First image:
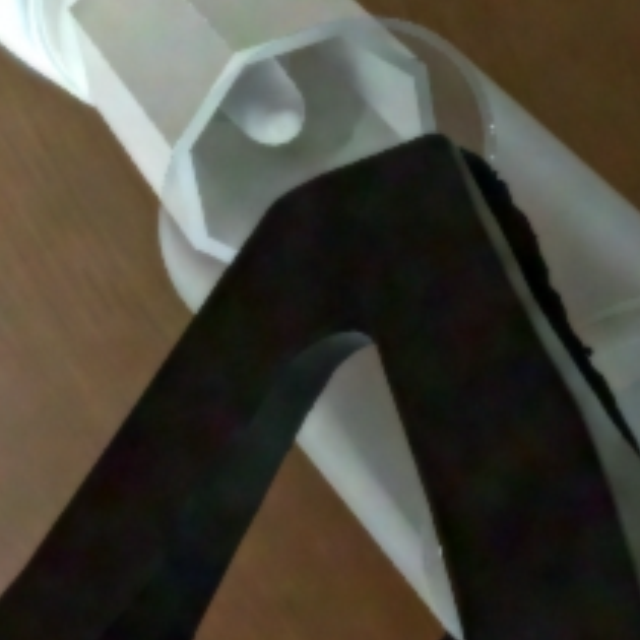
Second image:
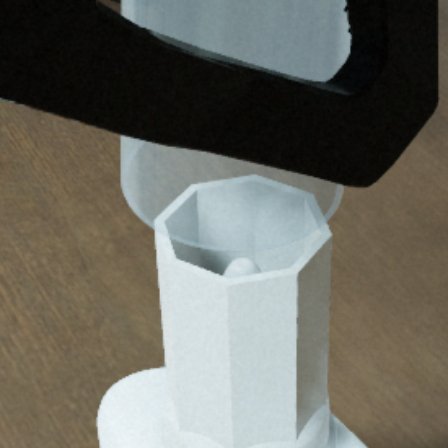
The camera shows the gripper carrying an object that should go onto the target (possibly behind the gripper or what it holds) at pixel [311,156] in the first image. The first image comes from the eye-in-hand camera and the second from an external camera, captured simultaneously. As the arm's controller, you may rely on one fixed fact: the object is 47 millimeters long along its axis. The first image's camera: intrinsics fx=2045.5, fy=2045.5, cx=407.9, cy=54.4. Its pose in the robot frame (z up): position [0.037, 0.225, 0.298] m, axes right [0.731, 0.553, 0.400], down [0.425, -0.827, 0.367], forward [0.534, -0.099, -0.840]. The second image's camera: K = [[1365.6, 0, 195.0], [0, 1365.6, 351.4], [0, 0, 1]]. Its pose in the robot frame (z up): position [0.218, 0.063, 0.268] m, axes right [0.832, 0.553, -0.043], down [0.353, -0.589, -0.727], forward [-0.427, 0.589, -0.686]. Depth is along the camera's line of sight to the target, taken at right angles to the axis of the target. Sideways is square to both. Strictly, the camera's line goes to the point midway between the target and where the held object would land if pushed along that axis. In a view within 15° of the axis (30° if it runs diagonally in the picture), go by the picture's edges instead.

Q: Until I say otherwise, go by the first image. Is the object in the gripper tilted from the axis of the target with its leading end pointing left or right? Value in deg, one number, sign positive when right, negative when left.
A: -1

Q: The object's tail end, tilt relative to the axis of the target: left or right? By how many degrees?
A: 1 degree right

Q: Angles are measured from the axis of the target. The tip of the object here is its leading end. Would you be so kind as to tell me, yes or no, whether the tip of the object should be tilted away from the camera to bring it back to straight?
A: Yes

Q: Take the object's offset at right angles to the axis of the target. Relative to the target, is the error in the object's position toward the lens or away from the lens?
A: Toward the lens

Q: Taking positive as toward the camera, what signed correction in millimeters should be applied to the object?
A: -1.5 mm

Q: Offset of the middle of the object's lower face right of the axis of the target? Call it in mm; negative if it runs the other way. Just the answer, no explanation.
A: -0.3

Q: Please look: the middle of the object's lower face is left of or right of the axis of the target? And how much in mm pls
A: 0.3 mm left
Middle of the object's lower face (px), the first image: (332, 186)
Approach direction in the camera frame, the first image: [-0.40, -0.37, 0.84]
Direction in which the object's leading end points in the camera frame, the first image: [-0.46, -0.40, 0.80]
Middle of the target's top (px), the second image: (241, 227)
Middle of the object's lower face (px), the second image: (232, 178)
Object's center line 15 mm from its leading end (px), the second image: (236, 90)
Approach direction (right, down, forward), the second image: [0.04, 0.73, 0.69]
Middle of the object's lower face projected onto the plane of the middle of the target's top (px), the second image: (233, 223)
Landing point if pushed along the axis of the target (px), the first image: (298, 147)

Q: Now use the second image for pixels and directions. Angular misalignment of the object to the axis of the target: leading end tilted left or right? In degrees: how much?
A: 4 degrees left

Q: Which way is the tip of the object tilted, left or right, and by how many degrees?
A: Left, 4 degrees

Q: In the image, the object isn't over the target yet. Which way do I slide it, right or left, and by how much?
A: Right, 1.2 mm
